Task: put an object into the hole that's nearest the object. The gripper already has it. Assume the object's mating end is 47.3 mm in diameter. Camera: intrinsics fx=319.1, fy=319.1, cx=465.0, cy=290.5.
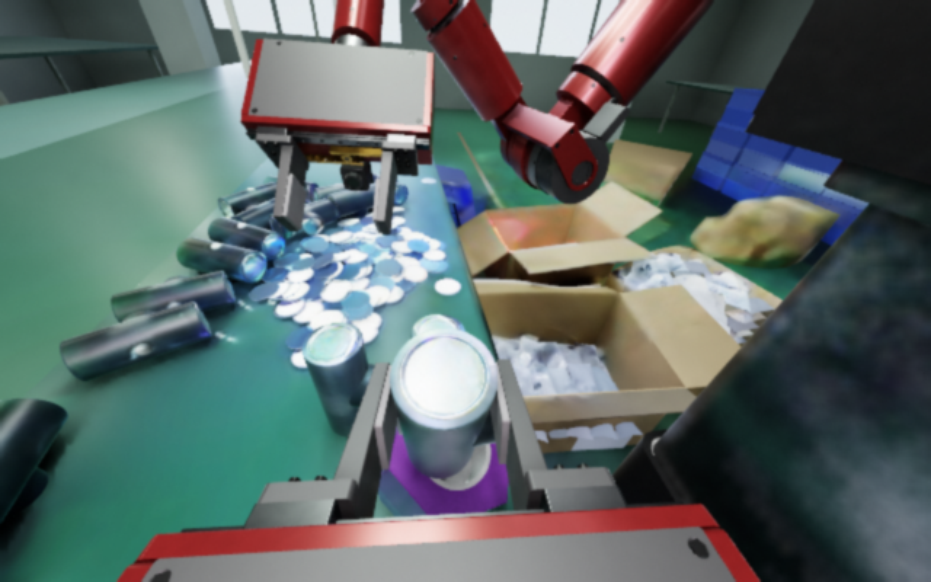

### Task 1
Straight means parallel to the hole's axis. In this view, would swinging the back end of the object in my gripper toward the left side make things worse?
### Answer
Yes
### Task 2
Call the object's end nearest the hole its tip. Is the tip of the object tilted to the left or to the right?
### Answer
The tip is tilted to the right.
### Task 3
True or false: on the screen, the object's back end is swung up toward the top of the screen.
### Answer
False
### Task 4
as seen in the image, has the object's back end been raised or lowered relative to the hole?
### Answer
it's been lowered.
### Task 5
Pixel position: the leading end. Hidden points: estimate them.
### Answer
[440, 440]
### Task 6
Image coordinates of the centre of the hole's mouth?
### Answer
[455, 446]
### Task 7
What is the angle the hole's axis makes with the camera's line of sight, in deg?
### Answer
24
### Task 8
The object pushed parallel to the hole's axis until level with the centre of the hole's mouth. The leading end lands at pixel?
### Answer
[436, 445]
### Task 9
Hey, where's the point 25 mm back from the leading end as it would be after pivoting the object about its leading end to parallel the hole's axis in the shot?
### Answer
[451, 428]
